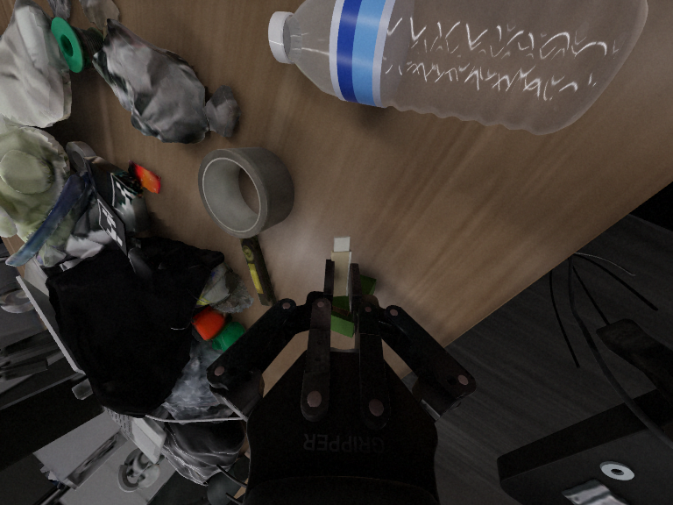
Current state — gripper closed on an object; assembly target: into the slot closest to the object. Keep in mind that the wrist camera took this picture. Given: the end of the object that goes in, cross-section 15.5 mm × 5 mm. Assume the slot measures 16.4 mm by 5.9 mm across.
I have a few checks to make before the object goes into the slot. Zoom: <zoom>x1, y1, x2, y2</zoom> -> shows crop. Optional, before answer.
<zoom>260, 250, 390, 380</zoom>
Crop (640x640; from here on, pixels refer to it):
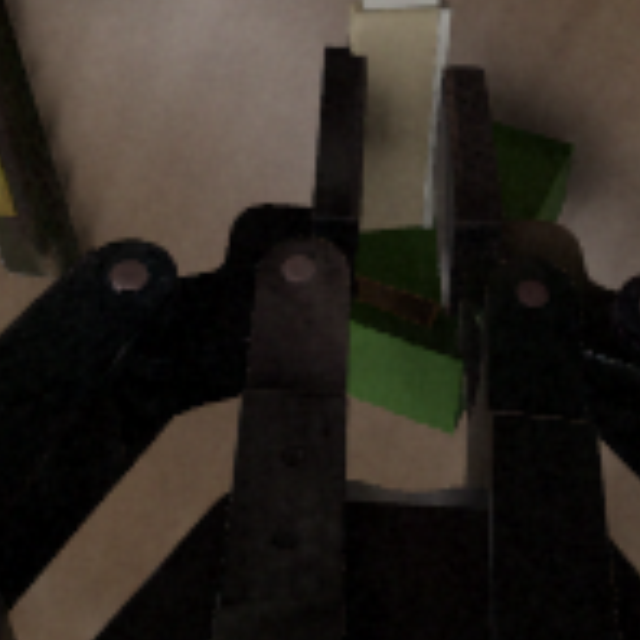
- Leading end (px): [387, 223]
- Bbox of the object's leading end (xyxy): [341, 210, 432, 234]
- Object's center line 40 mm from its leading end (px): [398, 24]
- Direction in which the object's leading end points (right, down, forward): [-0.04, 0.87, 0.49]
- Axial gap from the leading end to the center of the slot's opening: 21 mm
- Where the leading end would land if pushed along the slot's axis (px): [379, 314]
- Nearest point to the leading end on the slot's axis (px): [398, 209]

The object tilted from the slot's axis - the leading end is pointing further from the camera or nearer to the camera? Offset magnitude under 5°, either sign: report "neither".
neither

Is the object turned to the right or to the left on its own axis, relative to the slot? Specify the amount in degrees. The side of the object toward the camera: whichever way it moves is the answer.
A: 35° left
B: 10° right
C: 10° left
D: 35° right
D

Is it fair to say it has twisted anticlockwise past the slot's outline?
Yes

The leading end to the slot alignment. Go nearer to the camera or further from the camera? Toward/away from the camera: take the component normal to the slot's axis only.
Further

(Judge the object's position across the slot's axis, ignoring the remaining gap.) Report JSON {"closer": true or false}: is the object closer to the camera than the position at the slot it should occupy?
{"closer": true}

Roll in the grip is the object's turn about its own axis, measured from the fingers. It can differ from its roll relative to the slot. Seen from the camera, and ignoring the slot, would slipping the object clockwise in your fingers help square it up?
Yes

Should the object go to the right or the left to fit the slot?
It should go to the right.

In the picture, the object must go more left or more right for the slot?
More right
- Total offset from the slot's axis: 5 mm
